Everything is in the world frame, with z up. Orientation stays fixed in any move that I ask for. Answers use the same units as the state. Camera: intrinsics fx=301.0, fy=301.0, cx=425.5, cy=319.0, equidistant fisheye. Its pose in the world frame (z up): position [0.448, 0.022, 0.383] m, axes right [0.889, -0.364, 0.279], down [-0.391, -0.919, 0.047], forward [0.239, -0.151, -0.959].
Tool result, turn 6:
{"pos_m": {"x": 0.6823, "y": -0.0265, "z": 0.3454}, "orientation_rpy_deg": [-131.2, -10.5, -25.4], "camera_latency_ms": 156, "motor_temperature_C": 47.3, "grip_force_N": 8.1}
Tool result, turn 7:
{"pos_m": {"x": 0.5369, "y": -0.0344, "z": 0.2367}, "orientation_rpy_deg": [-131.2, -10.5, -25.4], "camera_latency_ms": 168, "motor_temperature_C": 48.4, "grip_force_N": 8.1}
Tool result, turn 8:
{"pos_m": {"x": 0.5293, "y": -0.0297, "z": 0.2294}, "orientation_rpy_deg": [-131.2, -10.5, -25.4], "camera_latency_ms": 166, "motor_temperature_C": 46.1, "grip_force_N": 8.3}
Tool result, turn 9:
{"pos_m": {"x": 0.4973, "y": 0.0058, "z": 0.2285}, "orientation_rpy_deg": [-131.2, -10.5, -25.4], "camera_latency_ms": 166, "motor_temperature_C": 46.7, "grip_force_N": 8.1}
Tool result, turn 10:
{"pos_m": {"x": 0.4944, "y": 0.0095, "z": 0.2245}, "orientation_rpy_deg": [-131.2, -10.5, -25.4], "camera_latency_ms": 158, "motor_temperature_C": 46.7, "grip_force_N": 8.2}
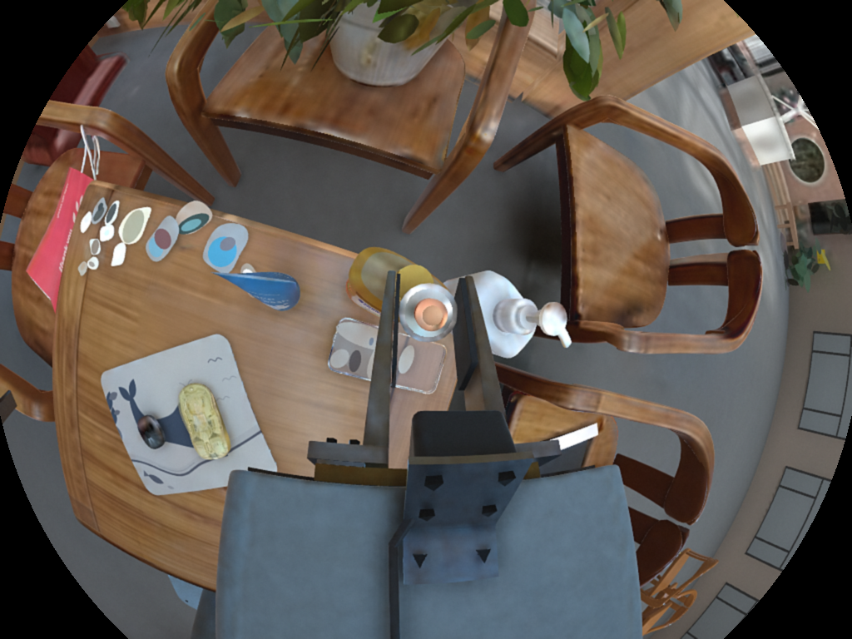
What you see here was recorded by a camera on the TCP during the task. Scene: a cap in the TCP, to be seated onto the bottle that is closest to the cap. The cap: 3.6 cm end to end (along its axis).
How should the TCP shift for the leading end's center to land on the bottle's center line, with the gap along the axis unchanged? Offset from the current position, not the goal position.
{"x": 0.0037, "y": 0.0161, "z": 0.0000}
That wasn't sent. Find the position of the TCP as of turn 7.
{"x": 0.5369, "y": -0.0344, "z": 0.2367}
